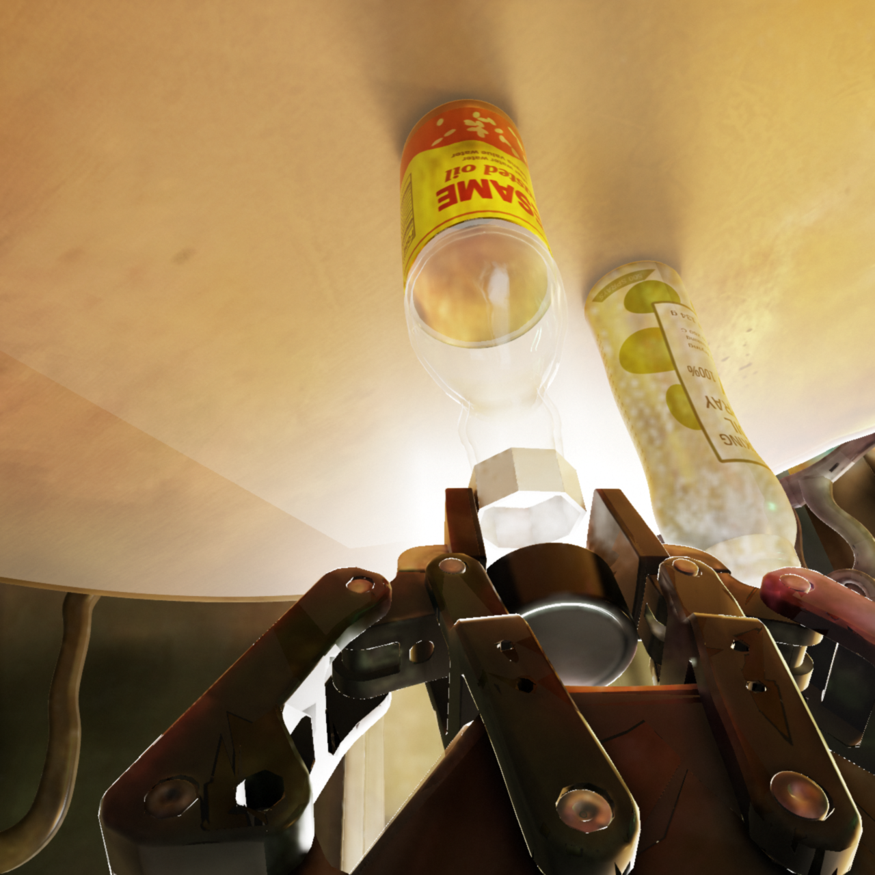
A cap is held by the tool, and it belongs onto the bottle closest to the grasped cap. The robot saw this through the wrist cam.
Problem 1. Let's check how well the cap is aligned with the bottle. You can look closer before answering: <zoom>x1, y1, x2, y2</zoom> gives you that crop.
<zoom>420, 450, 680, 710</zoom>
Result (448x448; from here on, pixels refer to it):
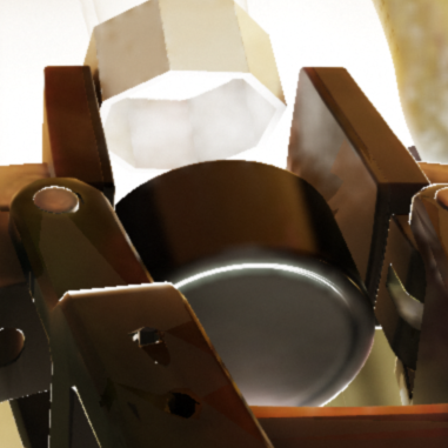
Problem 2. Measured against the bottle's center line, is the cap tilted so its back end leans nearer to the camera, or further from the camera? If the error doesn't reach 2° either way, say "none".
nearer
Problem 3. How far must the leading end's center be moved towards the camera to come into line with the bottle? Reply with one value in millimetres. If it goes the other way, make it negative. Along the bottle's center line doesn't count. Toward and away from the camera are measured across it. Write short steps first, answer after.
Leading end at (210, 252), bottle at (187, 125)
Gap along the axis ≈ 20.8 mm
Pushed straight on, it lands at (188, 125)
Its miss has a component of 0.1 px nearer to the camera
Scale that way ≈ 3.53 px/mm
Offset = 0.1 / 3.53 = 0.0 mm
=> 0.0
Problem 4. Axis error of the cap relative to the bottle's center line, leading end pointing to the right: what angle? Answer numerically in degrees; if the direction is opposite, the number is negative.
-3
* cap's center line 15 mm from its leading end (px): (233, 339)
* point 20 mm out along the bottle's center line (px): (208, 247)
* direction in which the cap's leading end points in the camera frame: [-0.05, -0.53, 0.85]
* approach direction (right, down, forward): [-0.06, -0.76, 0.65]
